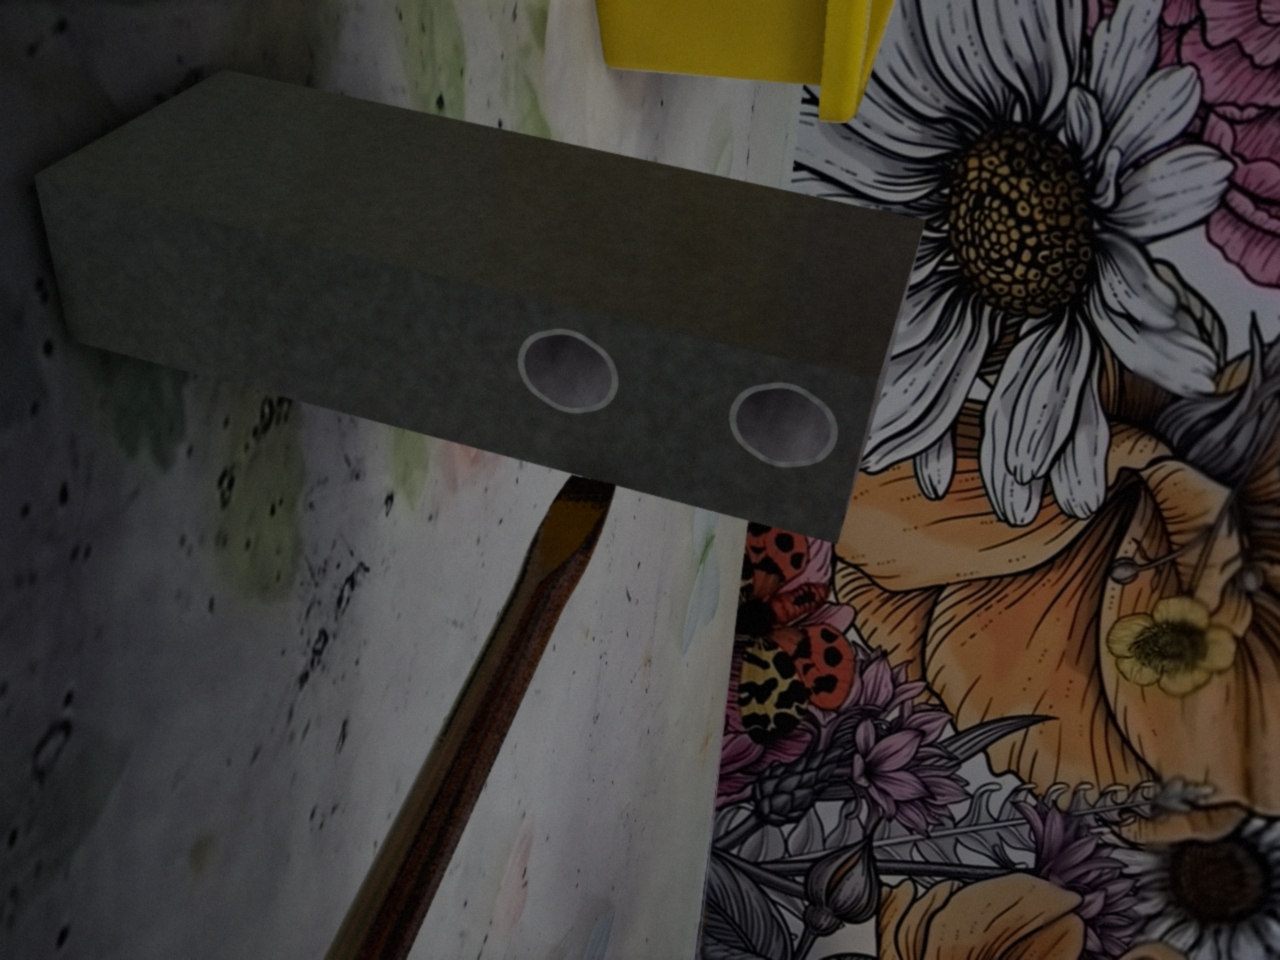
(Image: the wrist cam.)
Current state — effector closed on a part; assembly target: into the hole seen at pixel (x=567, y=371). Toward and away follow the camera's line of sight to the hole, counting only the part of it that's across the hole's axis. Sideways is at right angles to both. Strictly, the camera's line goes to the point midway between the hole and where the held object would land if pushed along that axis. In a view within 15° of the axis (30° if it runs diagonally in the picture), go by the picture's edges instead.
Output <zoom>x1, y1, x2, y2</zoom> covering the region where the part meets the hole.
<zoom>330, 260, 800, 730</zoom>
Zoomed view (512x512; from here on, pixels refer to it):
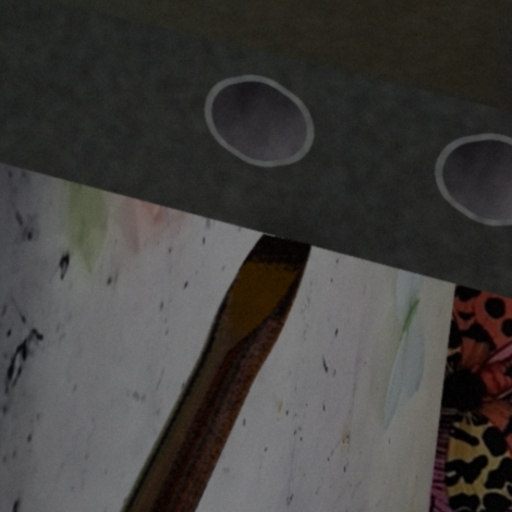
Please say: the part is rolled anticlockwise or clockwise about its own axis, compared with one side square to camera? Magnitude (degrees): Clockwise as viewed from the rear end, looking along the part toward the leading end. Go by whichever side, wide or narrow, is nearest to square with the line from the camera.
anticlockwise, 16°
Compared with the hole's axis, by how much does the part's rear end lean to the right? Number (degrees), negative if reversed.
2
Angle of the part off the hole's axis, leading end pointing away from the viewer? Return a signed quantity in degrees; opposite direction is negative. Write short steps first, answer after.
Leading end at (286, 242)
30 mm back along its center line: (190, 444)
If it were straight, that would be at (167, 449)
The difference has a component of 15.7 px toward the viewer
At about 8.03 px/mm, that's 15.7 / 8.03 = 2.0 mm
Its rear end leans asin(2.0 / 30) = 4° that way, so its leading end points away from the viewer
So: 4
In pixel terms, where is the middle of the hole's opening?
(258, 121)
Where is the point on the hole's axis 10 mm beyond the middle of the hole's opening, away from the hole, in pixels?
(225, 170)
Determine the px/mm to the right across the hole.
9.3
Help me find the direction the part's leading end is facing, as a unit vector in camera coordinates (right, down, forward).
[0.23, -0.54, 0.81]
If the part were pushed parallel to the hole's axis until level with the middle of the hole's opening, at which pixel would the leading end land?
(336, 156)
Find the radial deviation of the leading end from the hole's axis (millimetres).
9.2 mm
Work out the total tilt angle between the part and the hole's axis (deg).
4°
